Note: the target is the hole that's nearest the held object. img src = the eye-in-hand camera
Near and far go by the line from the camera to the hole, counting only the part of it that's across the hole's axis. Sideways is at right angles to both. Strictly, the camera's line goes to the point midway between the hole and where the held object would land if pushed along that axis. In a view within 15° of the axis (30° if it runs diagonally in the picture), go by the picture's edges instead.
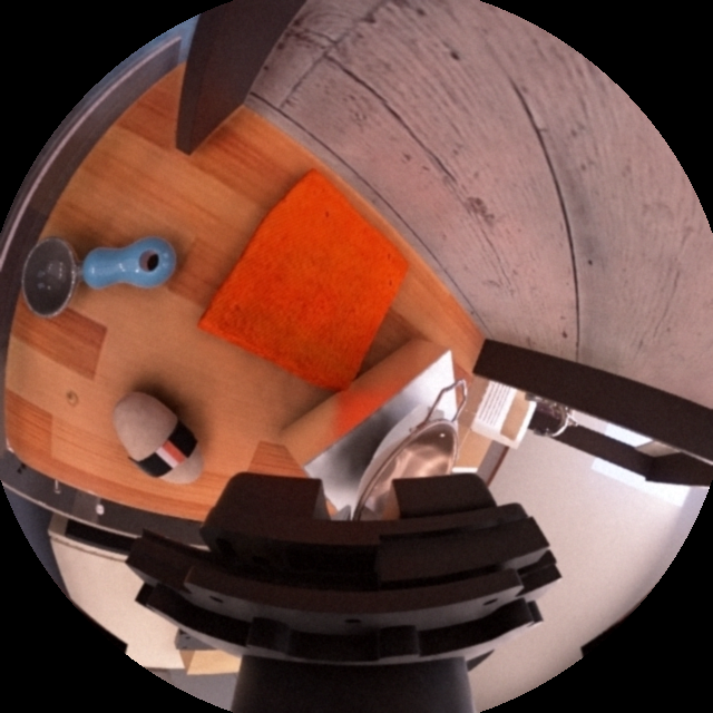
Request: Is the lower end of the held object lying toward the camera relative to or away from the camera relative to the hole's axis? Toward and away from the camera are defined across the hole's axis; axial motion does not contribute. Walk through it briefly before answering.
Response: Leading end at x=383, y=470, hole at x=409, y=457
Gap along the axis ≈ 3.8 mm
Pushed straight in, it lands at x=379, y=468
Its miss has a component of 16.8 px toward the camera
Scale that way ≈ 0.68 px/mm
Offset = 16.8 / 0.68 = 24.7 mm
=> Toward

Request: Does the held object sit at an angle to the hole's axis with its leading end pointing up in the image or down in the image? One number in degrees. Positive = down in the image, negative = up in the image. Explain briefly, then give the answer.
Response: Leading end at x=383, y=470
10 mm back along its center line: x=393, y=477
If it were straight, that would be at x=392, y=478
The difference has a component of 0.9 px up in the image
At about 1.43 px/mm, that's 0.9 / 1.43 = 0.6 mm
Its back end leans asin(0.6 / 10) = 3° that way, so its leading end points down in the image
=> 3

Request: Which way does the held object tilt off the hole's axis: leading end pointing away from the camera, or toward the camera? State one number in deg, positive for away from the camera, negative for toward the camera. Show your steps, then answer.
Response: Leading end at x=383, y=470
10 mm back along its center line: x=393, y=477
If it were straight, that would be at x=392, y=478
The difference has a component of 0.2 px away from the camera
At about 0.71 px/mm, that's 0.2 / 0.71 = 0.3 mm
Its back end leans asin(0.3 / 10) = 2° that way, so its leading end points toward the camera
=> -2

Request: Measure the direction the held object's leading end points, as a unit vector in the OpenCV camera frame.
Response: [-0.63, -0.21, 0.75]

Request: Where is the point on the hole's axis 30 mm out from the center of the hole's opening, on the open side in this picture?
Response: x=438, y=475
